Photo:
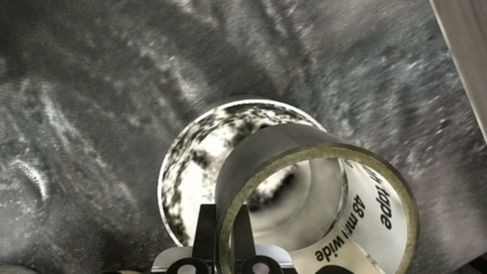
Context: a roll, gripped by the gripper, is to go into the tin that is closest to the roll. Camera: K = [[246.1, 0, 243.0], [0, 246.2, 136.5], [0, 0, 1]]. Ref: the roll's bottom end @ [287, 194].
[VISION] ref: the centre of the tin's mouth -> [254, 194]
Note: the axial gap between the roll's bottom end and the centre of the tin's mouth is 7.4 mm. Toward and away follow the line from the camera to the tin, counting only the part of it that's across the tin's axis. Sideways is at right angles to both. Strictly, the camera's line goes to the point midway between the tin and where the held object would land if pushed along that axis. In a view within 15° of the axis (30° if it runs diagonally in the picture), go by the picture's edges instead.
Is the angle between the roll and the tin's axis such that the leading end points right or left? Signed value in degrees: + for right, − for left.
-1

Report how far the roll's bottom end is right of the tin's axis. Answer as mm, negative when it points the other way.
18.3

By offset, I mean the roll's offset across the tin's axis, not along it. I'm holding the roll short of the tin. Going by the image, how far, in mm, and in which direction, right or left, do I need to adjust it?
18.3 mm, left
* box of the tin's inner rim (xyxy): [161, 103, 341, 272]
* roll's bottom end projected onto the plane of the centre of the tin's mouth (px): [284, 189]
